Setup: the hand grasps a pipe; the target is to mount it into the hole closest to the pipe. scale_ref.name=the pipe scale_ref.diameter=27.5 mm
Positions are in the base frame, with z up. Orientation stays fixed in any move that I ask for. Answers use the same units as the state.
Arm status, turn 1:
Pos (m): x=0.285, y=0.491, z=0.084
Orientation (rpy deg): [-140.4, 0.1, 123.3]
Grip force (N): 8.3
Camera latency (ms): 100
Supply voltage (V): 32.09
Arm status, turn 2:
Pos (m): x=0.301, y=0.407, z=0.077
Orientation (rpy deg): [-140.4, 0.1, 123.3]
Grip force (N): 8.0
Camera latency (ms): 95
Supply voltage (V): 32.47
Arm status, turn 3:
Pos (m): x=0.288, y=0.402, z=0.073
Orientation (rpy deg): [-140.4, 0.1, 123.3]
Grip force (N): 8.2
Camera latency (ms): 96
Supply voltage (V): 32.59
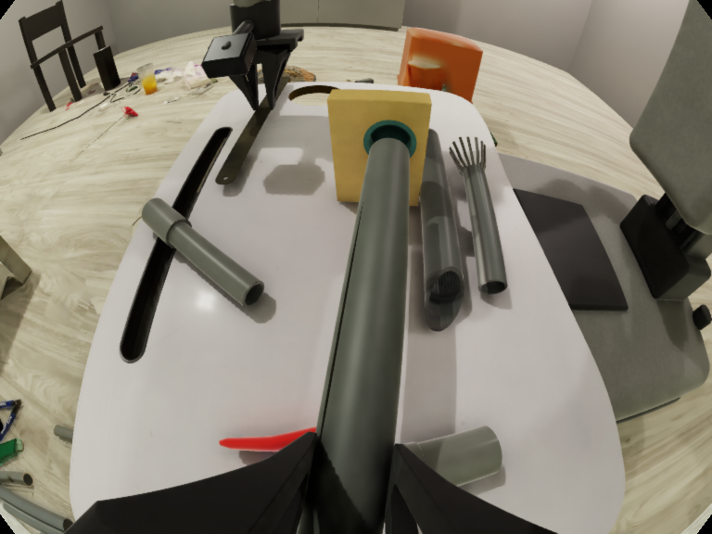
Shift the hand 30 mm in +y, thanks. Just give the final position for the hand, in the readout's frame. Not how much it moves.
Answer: x=0.288, y=0.432, z=0.073

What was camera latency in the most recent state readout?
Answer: 96 ms
